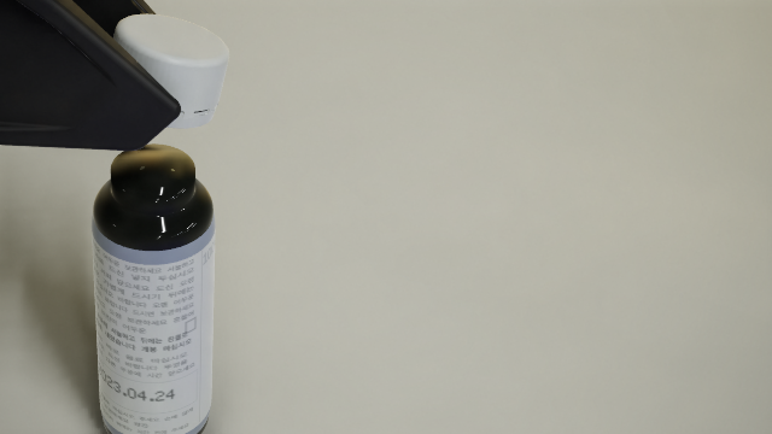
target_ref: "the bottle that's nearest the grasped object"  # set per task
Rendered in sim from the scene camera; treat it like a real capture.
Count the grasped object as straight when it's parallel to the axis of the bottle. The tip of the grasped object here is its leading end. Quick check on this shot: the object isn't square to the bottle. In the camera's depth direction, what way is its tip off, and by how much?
Toward the camera, 10.5°

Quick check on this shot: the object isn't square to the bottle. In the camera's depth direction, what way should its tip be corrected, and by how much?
Away from the camera, 10.5°

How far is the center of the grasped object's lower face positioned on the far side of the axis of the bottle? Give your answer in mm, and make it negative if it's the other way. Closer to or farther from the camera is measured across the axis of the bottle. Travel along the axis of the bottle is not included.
3.2

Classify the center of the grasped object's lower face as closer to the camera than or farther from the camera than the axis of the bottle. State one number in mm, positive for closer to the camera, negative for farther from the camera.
-3.2

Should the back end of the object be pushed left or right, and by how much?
Left, 13.3°

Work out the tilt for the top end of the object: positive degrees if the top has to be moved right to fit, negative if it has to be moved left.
-13.3°
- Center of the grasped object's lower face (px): (158, 102)
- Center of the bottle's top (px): (152, 168)
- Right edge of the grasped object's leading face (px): (213, 114)
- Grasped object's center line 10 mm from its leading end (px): (170, 54)
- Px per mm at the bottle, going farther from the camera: 3.2
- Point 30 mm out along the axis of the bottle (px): (150, 34)
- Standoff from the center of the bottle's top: 13.2 mm
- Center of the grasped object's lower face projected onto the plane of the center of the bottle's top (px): (159, 158)
